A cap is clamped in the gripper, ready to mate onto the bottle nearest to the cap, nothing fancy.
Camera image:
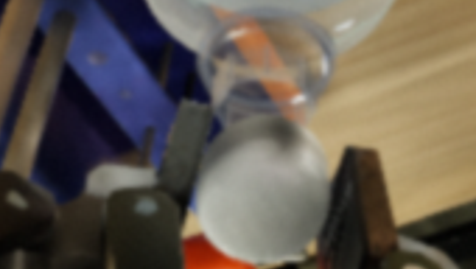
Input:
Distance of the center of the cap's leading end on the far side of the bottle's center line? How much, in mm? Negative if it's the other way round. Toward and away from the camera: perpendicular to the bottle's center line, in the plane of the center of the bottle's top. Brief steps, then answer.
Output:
Leading end at (264, 176), bottle at (264, 109)
Gap along the axis ≈ 10.4 mm
Pushed straight on, it lands at (264, 136)
Its miss has a component of 26.9 px further from the camera
Scale that way ≈ 3.16 px/mm
Offset = 26.9 / 3.16 = 8.5 mm
Final answer: 8.5

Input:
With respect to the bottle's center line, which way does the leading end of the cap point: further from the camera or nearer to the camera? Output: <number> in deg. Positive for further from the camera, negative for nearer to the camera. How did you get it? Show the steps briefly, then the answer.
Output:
If it were straight, the cap would be seen about 52° from end-on
It's seen about 27° from end-on
Its tail end leans 52 - 27 = 25° nearer to the camera, so its leading end points further from the camera
Final answer: 25
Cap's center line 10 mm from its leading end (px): (264, 199)
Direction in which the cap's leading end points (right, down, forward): [-0.03, -0.27, 0.96]
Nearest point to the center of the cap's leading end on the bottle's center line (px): (264, 149)
